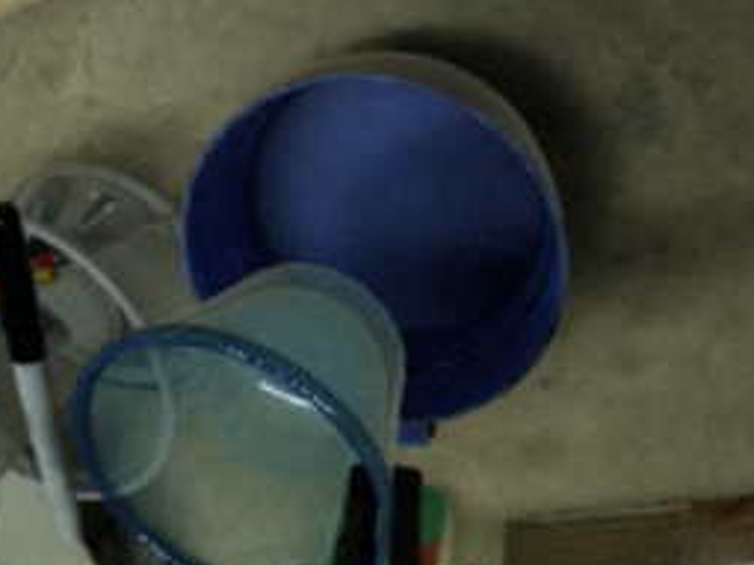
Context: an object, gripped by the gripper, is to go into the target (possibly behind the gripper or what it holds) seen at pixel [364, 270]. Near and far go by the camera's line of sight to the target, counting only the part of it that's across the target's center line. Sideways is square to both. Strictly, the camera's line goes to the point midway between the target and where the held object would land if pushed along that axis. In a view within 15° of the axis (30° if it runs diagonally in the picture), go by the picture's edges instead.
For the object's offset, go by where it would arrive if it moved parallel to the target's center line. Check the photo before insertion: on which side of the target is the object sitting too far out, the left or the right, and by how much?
The left, 3.3 mm
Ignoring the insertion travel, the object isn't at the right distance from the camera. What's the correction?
Bring it closer to the camera.
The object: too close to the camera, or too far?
Too far
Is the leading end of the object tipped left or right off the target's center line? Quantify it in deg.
5° right
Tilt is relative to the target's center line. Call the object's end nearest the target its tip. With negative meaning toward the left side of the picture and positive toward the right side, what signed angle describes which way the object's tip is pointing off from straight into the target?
+5°
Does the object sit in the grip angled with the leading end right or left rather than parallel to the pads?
Right
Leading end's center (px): (316, 343)
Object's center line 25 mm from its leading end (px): (281, 394)
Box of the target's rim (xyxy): [186, 80, 559, 422]
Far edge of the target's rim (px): (301, 401)
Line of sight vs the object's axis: 39°
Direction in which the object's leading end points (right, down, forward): [0.34, -0.55, 0.77]
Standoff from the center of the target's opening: 3.8 mm
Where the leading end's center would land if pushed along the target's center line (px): (320, 336)
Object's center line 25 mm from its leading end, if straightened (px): (290, 397)
